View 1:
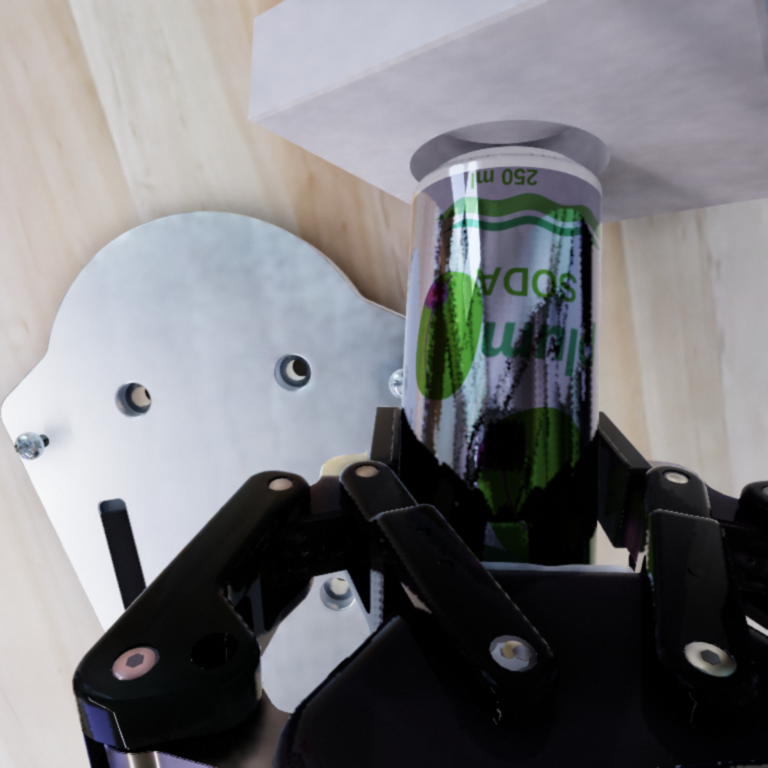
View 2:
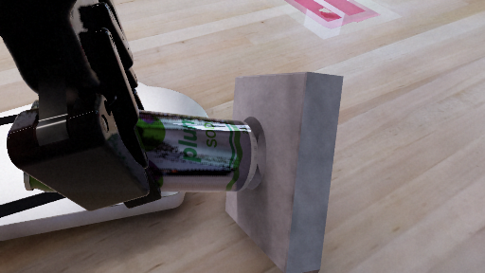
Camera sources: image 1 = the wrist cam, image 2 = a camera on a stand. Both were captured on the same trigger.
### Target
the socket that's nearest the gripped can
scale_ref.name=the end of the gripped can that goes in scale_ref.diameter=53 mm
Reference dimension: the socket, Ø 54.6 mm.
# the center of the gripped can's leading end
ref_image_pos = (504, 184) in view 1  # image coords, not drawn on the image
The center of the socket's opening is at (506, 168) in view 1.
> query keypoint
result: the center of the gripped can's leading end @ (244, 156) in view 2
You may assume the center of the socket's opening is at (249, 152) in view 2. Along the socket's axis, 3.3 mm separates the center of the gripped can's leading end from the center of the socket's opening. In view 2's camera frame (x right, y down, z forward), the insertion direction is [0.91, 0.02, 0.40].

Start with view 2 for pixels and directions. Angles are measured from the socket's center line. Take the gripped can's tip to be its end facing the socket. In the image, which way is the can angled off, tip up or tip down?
Tip down
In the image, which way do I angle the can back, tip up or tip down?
Tip up
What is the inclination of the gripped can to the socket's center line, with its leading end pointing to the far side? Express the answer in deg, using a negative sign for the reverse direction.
3
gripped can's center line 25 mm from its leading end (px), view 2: (213, 154)
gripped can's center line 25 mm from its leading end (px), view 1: (501, 268)
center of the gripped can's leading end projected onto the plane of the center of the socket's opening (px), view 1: (504, 173)
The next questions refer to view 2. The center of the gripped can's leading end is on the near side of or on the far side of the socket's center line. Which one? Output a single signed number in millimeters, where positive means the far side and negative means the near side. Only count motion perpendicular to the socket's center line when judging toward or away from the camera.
3
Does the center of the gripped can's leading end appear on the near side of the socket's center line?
no
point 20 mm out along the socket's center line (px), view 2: (224, 152)
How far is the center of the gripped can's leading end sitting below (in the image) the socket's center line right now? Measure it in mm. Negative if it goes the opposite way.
3
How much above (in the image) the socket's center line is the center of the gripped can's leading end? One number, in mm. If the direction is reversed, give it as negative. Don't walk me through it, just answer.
-3
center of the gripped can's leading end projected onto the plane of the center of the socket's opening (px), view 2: (248, 156)
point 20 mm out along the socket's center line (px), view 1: (503, 238)
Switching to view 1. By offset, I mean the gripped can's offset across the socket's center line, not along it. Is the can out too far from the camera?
Yes
